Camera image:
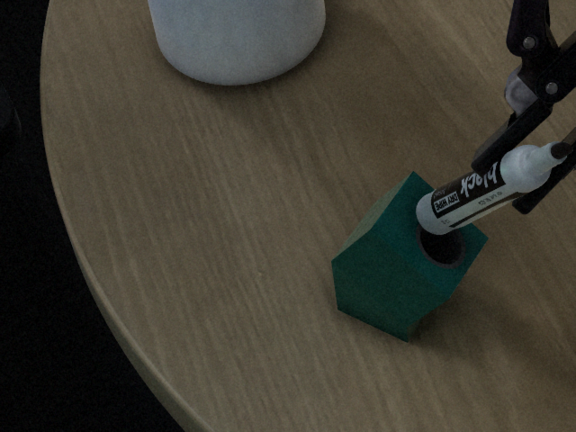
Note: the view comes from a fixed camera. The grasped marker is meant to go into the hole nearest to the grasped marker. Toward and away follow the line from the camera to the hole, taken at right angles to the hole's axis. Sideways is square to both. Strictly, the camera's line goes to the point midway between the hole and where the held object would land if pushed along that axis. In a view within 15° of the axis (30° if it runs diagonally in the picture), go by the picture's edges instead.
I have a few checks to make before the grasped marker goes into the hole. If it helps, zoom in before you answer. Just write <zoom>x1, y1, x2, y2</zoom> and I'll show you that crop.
<zoom>360, 130, 530, 300</zoom>
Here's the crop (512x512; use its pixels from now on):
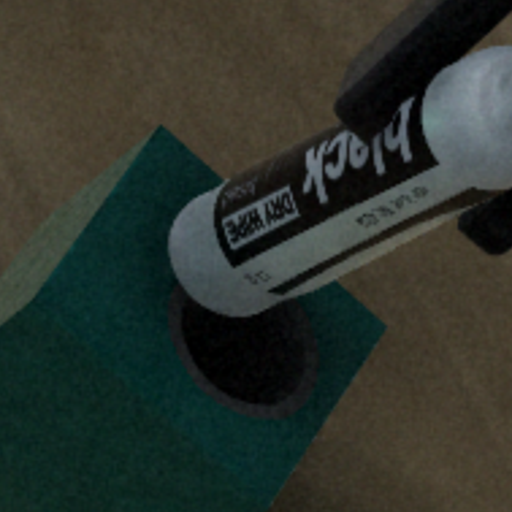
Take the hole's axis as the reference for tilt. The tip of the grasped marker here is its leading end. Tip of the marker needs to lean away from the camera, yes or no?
No
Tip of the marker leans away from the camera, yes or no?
Yes
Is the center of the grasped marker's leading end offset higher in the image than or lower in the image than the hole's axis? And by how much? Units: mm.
Higher, 11.0 mm
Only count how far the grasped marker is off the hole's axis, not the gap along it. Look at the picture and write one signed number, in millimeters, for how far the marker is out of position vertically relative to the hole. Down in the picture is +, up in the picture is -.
-11.0 mm
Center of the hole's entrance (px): [243, 340]
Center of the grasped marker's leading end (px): [227, 255]
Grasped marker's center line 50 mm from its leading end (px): [376, 178]
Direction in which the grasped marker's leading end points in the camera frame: [-0.31, 0.20, 0.93]
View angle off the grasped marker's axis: 26 degrees
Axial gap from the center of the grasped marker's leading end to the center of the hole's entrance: 4.8 mm
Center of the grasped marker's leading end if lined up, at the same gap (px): [260, 328]
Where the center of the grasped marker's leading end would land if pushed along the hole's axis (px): [209, 268]
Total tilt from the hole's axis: 15 degrees
